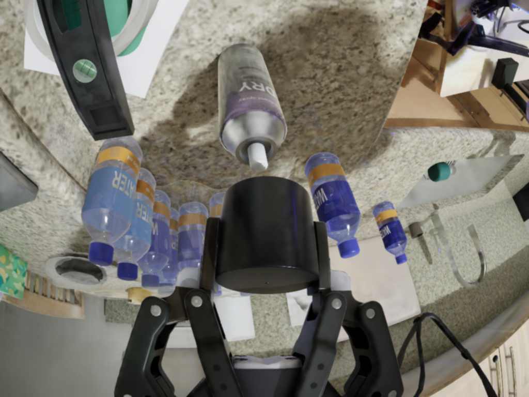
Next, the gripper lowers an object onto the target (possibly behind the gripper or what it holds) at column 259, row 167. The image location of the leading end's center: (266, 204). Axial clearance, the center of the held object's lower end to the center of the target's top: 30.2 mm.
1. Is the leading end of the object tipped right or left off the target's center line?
right
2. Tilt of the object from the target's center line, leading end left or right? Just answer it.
right
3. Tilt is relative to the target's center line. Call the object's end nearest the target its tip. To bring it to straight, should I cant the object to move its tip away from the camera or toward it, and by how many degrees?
Tip toward the camera, 5°
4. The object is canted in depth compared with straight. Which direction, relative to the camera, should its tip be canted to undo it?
Toward the camera
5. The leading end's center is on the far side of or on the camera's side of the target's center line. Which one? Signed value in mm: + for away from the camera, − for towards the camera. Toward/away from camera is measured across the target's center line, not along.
-2.5
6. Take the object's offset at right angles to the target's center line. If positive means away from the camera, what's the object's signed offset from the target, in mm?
-2.5 mm
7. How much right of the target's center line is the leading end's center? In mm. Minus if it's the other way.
0.4
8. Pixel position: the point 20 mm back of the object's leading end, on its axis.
(266, 235)
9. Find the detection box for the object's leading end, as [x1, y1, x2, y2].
[223, 175, 310, 225]
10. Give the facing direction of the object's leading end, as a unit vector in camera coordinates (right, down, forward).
[0.00, -0.81, 0.58]
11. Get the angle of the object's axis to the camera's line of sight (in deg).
56
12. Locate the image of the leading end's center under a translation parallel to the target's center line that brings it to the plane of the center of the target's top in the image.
(259, 164)
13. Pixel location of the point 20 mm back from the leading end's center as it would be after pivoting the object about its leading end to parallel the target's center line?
(272, 236)
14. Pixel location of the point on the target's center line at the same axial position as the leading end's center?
(266, 206)
